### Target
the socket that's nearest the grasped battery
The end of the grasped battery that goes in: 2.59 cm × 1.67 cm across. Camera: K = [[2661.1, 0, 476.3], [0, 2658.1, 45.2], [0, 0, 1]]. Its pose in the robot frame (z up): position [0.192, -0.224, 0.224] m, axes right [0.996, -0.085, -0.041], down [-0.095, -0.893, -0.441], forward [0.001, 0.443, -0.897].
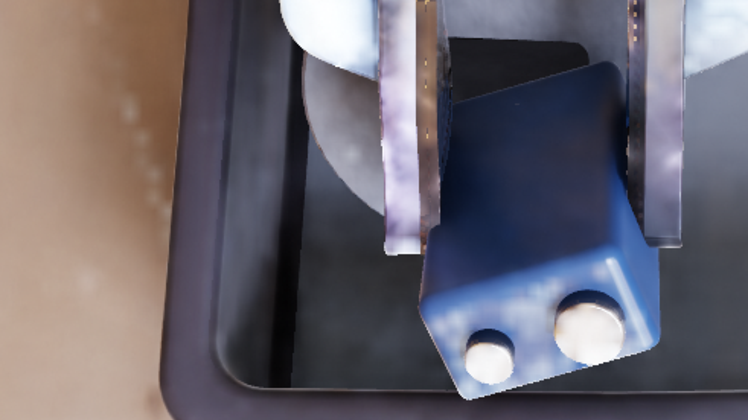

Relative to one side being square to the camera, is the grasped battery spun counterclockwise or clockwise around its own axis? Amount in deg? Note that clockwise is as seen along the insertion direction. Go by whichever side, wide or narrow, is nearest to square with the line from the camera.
21° counterclockwise
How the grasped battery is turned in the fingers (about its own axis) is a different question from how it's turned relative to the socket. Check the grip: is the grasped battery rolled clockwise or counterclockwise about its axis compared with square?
Counterclockwise
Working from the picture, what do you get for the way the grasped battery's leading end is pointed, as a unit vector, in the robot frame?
[0.10, 0.83, -0.56]
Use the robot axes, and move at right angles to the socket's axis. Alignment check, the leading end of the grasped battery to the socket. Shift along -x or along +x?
-x
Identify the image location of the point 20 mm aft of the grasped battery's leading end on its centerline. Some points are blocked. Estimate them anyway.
(546, 208)
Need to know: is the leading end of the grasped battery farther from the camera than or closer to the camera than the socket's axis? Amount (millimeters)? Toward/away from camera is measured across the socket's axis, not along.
1.4 mm farther
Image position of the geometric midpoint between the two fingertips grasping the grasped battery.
(537, 221)
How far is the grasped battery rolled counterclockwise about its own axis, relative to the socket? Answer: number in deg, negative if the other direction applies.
20
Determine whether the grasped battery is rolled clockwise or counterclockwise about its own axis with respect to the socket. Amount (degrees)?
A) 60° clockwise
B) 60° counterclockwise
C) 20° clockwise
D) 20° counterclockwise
D
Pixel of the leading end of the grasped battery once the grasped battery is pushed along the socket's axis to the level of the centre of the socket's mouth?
(551, 107)
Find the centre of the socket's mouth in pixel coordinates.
(492, 93)
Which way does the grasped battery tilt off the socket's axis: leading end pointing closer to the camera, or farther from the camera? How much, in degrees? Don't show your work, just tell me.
1° farther
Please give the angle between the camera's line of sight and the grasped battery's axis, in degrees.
32
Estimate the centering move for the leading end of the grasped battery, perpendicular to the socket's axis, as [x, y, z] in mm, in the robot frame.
[-7.8, 2.1, 1.7]
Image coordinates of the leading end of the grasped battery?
(550, 125)
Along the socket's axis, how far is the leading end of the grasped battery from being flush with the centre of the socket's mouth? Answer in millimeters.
4.5 mm
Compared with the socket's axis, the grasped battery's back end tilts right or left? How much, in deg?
1° right
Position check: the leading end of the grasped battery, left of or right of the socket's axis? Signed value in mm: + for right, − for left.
8.1
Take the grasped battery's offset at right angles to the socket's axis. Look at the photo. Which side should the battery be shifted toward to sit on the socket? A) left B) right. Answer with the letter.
A
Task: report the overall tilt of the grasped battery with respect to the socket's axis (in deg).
1
